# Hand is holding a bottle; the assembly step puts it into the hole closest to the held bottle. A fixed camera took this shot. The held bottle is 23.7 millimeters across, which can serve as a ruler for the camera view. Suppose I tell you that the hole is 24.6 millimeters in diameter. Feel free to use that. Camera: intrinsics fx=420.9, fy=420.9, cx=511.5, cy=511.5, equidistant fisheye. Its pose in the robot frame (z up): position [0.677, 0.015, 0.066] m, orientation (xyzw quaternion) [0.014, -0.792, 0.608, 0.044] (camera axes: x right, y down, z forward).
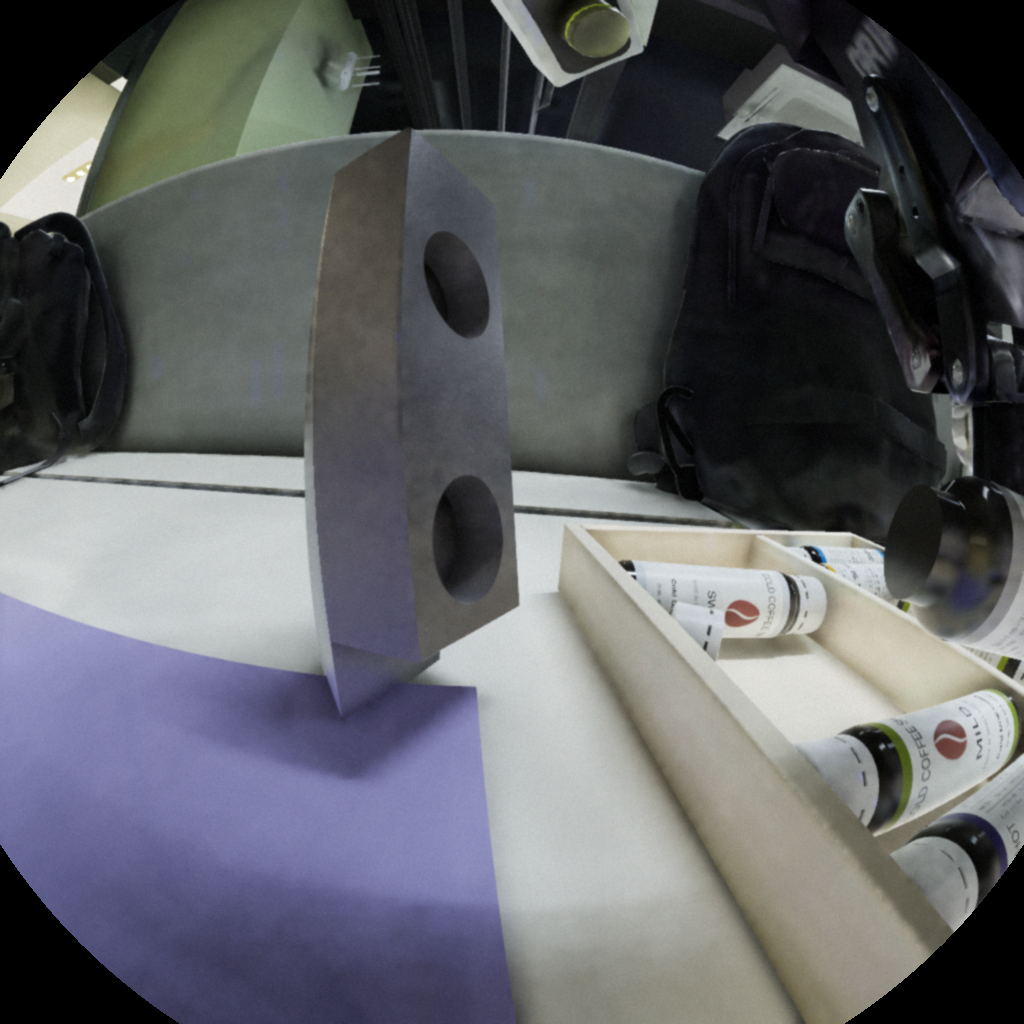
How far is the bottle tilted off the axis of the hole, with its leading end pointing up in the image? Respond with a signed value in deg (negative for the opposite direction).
16
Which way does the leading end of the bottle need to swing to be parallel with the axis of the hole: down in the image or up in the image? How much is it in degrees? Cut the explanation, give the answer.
down, 16°
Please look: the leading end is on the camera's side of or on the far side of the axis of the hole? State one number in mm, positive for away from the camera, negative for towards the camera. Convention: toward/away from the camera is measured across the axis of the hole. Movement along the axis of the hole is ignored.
-8
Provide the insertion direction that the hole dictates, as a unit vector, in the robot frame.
[0.86, -0.46, -0.23]
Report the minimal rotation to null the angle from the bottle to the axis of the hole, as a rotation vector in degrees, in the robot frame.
[8, 15, -1]
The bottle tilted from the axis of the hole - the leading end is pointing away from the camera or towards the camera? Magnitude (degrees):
towards, 5°
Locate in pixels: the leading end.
(910, 541)
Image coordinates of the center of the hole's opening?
(472, 539)
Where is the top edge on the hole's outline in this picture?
(472, 475)
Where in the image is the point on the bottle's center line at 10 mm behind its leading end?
(958, 557)
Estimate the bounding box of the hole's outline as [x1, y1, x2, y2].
[432, 474, 502, 603]
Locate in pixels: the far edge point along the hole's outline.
(502, 539)
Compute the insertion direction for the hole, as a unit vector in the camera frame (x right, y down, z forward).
[-0.89, 0.04, 0.45]
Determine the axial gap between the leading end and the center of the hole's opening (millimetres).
73 mm
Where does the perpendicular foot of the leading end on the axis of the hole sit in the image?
(888, 527)
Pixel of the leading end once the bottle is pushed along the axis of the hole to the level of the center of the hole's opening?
(446, 550)
